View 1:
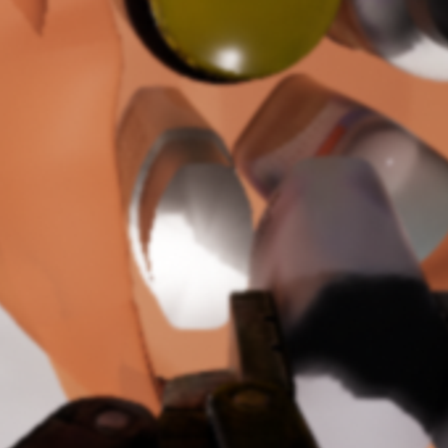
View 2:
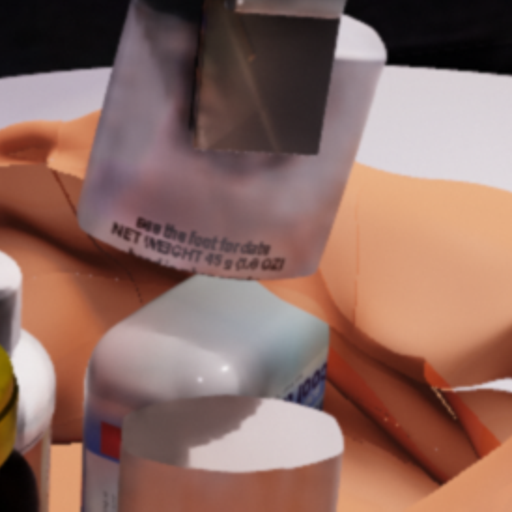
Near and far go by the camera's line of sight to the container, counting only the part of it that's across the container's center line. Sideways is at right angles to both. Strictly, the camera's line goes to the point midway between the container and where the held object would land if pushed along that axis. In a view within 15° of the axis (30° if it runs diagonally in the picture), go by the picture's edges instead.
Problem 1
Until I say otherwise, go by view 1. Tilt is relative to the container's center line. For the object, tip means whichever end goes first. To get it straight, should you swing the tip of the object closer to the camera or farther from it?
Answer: farther

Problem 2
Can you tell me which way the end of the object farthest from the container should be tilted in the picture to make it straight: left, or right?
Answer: Right

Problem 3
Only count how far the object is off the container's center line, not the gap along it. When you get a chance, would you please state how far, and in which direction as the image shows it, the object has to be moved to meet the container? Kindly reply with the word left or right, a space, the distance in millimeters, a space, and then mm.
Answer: left 20.1 mm

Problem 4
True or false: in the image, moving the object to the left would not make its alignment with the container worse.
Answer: True
